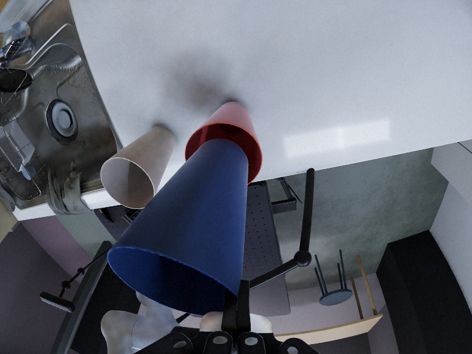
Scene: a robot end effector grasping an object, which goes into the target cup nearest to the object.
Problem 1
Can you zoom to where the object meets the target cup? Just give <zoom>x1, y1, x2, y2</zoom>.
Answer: <zoom>60, 64, 350, 354</zoom>
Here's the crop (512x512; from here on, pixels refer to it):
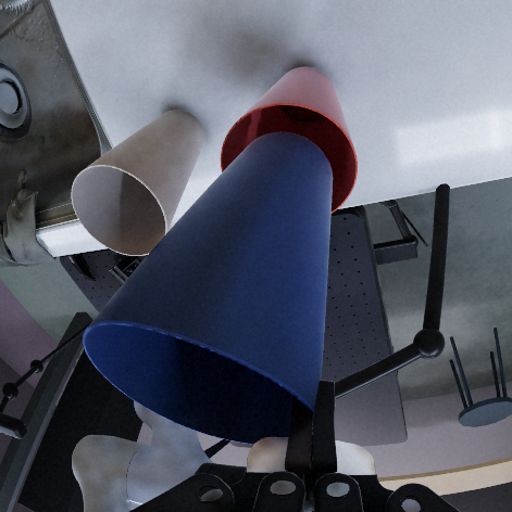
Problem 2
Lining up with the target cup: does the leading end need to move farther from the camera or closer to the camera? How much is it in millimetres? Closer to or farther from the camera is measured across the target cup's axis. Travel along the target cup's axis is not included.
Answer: Farther, 0.4 mm
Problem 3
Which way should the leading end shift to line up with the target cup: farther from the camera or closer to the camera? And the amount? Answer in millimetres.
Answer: Farther, 0.4 mm
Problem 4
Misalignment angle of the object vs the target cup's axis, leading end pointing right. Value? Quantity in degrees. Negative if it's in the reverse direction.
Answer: 5
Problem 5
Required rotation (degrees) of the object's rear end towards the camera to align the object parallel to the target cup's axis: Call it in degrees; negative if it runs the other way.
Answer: 3
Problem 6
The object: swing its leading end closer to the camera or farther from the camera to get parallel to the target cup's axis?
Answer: Farther
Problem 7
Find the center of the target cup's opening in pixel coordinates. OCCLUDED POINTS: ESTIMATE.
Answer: (287, 168)
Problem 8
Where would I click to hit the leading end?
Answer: (286, 172)
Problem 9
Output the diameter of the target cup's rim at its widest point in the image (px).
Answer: 135 px
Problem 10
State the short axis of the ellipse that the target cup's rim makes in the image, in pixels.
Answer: 117 px
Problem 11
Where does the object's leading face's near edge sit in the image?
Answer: (296, 132)
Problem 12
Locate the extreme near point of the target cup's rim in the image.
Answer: (303, 106)
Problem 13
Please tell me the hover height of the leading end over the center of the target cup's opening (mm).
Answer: 5.8 mm
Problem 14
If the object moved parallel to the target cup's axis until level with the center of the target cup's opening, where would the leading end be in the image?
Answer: (287, 168)
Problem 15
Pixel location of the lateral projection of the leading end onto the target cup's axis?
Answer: (286, 173)
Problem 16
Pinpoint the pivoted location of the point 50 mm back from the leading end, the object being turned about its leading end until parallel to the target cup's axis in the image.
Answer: (275, 219)
